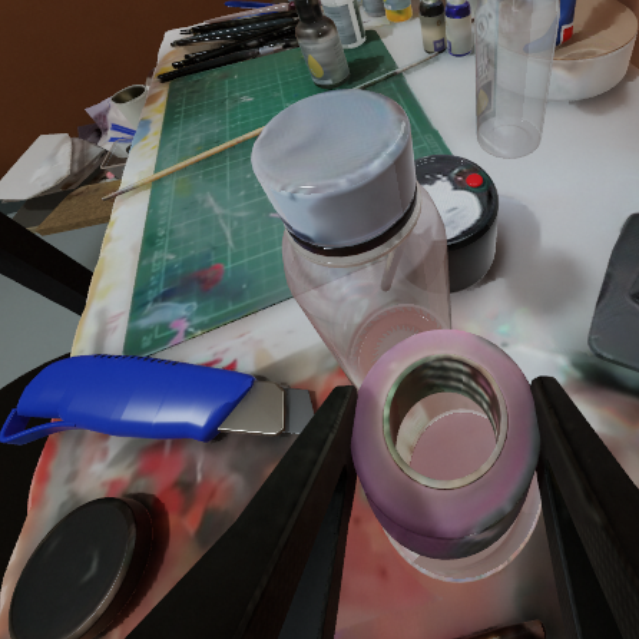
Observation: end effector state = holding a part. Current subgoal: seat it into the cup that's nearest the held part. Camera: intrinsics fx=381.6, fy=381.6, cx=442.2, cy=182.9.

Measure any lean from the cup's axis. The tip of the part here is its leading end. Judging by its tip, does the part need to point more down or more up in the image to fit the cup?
up
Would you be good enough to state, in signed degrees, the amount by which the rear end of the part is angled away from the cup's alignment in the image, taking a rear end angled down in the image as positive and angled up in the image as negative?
-12.2°
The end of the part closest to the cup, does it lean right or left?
It leans left.
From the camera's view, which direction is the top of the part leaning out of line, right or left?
Right
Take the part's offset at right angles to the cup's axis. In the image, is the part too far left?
Yes
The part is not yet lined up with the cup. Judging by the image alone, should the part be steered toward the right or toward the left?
Toward the right
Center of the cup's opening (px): [456, 457]
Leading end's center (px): [446, 443]
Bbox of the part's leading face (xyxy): [360, 362, 532, 559]
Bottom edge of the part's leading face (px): [446, 560]
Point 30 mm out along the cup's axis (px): [450, 442]
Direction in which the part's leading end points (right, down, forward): [0.02, 0.81, 0.59]
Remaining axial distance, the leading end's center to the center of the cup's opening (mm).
Can't tell exactly from nearly end-on: about 20 to 36 mm. A look from the side would settle it.
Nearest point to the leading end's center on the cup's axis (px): [449, 440]
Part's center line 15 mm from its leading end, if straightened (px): [441, 432]
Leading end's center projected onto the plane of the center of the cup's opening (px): [453, 459]
